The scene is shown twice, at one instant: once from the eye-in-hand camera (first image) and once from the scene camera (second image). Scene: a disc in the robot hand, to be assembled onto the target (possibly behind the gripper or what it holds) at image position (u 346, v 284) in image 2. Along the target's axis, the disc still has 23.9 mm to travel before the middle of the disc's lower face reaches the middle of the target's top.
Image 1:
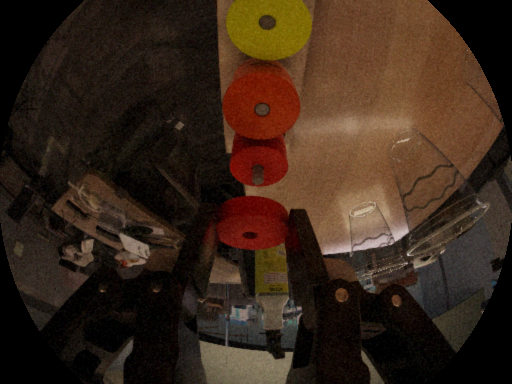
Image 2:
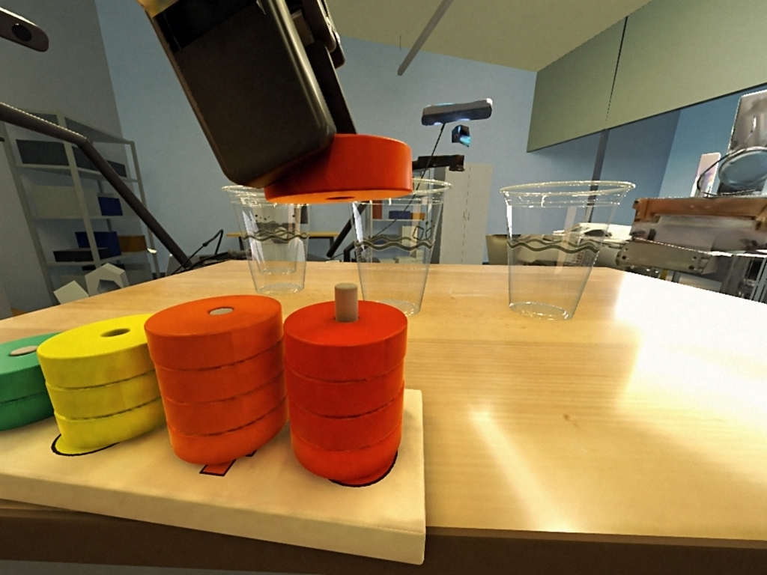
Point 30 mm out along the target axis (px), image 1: [257, 228]
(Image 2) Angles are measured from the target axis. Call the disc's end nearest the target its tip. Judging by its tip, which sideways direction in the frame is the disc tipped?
Right
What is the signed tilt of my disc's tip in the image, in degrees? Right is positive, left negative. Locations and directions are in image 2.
5°
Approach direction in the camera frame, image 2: [-0.02, 0.97, 0.25]
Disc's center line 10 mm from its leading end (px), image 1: [251, 235]
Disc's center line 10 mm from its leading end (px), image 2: [337, 156]
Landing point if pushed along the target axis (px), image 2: [343, 287]
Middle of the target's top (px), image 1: [257, 181]
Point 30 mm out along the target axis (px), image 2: [343, 175]
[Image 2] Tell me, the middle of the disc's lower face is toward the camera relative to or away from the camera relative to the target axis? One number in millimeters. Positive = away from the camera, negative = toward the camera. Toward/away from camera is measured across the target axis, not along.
-2.6
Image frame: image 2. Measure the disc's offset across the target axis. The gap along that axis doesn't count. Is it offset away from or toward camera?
Toward
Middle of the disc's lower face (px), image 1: [252, 217]
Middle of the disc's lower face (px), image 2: [341, 198]
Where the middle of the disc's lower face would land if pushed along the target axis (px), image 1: [253, 181]
